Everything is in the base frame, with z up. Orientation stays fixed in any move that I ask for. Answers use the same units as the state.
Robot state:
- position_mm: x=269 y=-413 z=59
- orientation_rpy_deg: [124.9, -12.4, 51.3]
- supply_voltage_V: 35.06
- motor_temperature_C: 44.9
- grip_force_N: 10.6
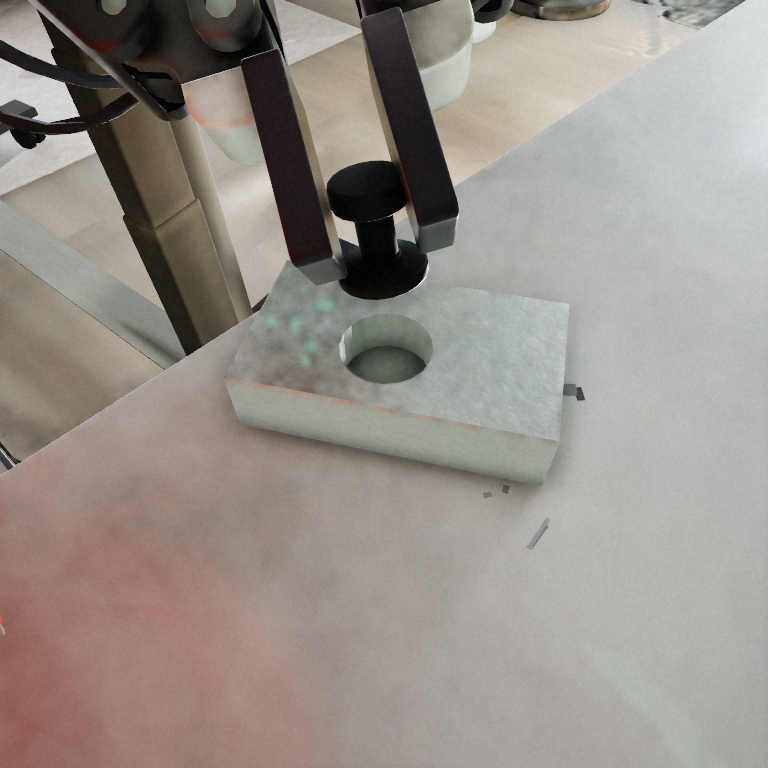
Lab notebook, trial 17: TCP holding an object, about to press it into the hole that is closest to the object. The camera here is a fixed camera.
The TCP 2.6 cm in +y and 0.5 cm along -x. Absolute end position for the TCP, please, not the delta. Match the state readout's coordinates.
x=264 y=-387 z=59
